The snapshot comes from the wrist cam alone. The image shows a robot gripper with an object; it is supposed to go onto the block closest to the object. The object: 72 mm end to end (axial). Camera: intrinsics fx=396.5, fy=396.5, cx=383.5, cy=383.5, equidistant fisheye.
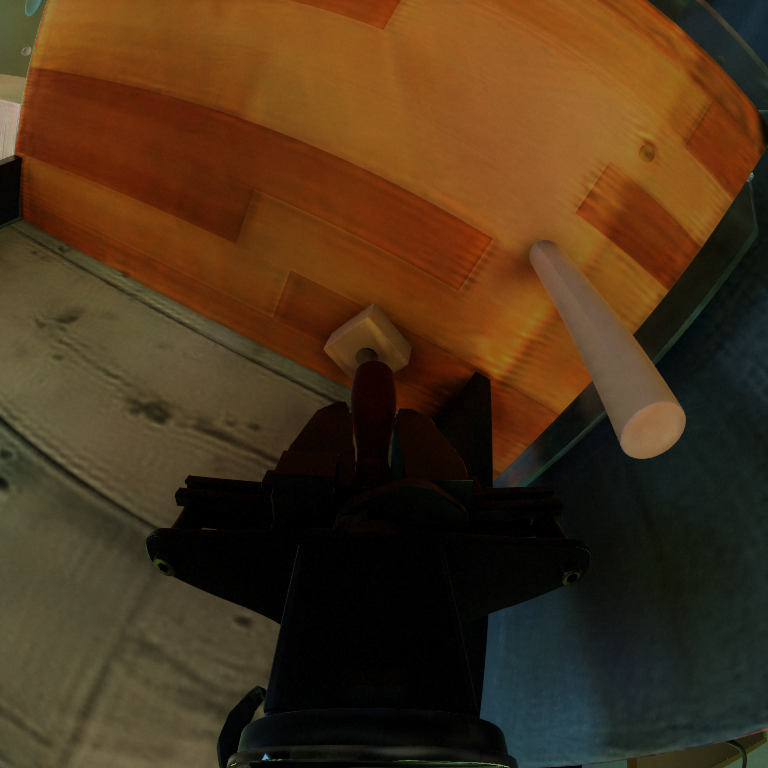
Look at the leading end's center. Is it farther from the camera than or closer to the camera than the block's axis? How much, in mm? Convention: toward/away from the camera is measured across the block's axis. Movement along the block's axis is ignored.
Closer, 2 mm
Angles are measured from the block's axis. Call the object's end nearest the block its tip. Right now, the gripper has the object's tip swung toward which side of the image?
Left
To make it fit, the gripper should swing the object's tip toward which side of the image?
Right
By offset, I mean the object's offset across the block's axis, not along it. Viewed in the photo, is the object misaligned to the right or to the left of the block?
Right
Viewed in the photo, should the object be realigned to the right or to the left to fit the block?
Left
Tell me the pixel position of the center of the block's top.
(365, 356)
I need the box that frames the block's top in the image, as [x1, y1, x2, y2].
[321, 316, 409, 392]
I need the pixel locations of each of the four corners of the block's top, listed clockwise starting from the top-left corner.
(321, 349), (367, 316), (409, 364), (362, 392)
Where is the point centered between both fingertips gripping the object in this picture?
(372, 439)
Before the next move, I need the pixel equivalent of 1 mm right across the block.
2.1
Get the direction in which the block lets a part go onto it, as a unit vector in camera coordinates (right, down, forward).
[0.16, -0.57, 0.81]
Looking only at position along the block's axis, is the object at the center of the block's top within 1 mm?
No
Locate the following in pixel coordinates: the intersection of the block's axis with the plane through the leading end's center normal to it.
(357, 375)
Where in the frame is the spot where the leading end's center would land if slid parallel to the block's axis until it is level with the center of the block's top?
(380, 357)
